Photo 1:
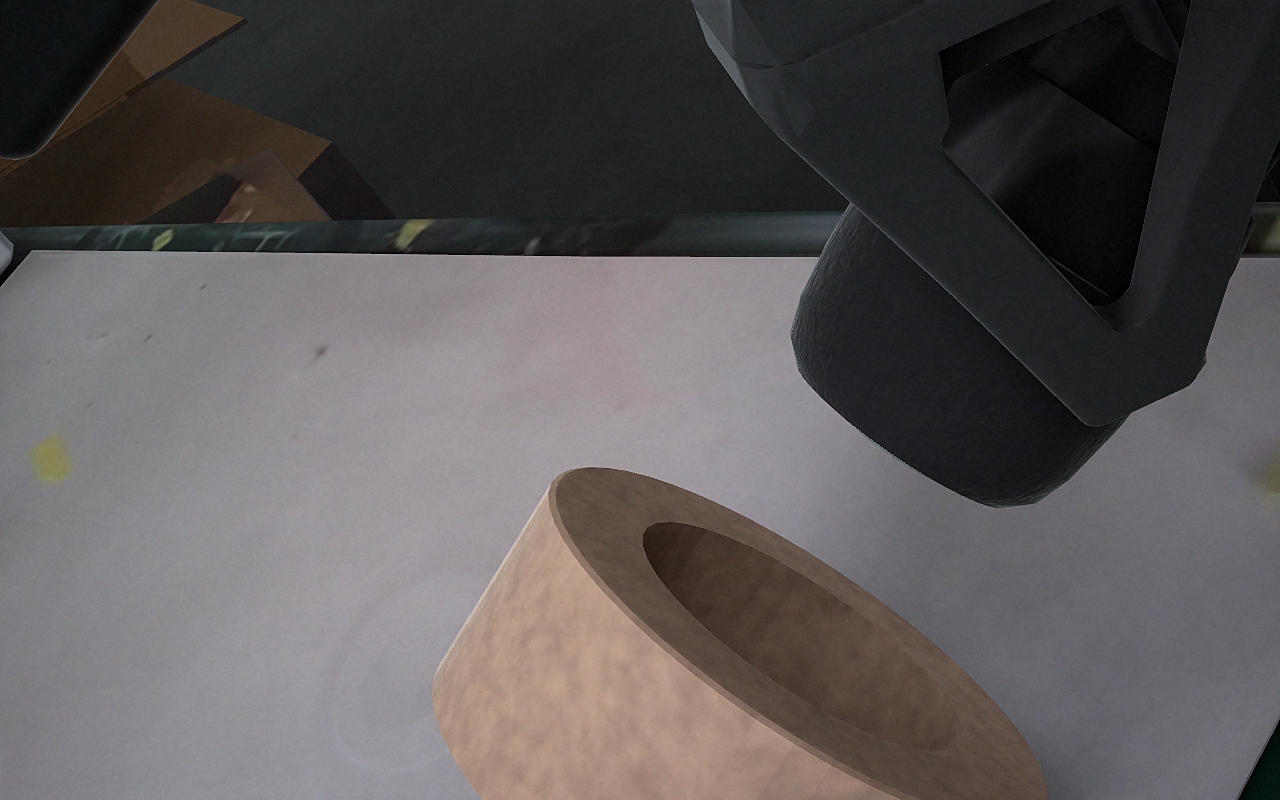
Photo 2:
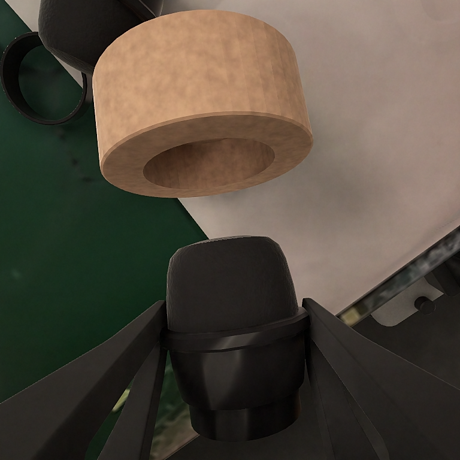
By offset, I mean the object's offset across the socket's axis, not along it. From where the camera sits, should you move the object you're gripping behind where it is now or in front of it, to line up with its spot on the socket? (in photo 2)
Behind

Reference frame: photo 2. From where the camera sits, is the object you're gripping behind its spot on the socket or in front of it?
In front

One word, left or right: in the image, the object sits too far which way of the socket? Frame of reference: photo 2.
right
